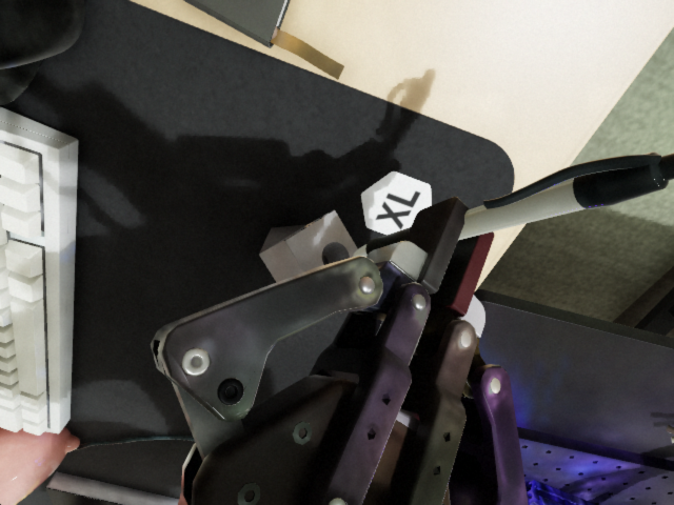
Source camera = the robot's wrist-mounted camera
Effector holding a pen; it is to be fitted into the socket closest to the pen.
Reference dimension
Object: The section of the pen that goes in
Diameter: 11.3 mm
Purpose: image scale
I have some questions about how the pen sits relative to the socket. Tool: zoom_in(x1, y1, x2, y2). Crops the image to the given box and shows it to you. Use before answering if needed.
zoom_in(310, 210, 430, 330)
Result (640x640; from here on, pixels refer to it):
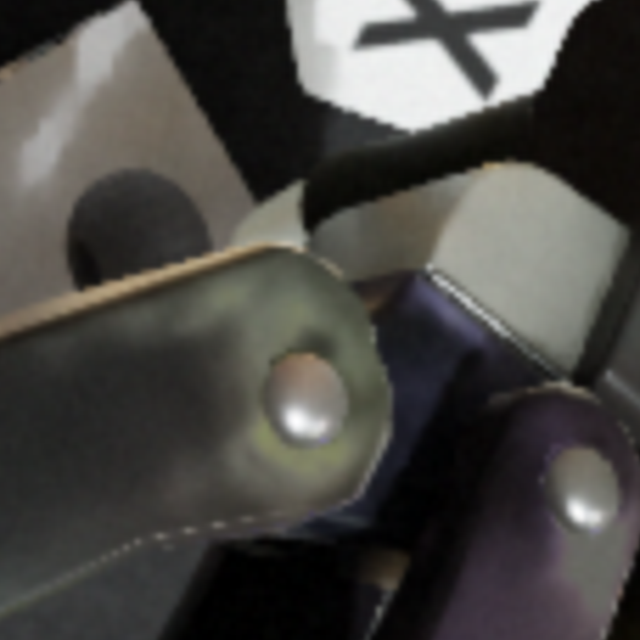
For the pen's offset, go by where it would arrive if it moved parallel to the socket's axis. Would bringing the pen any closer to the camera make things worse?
No
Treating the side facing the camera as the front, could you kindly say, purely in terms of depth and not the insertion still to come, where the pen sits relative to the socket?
Behind it
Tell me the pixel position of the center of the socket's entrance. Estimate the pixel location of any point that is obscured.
[141, 252]
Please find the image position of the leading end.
[247, 241]
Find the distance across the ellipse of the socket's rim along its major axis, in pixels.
171 px
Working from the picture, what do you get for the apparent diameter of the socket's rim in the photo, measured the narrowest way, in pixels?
144 px
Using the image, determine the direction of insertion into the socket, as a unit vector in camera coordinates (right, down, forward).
[-0.51, 0.19, 0.84]
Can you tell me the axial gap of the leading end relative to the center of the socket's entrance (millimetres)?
1.9 mm
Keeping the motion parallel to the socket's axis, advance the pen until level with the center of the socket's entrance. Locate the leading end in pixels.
[236, 244]
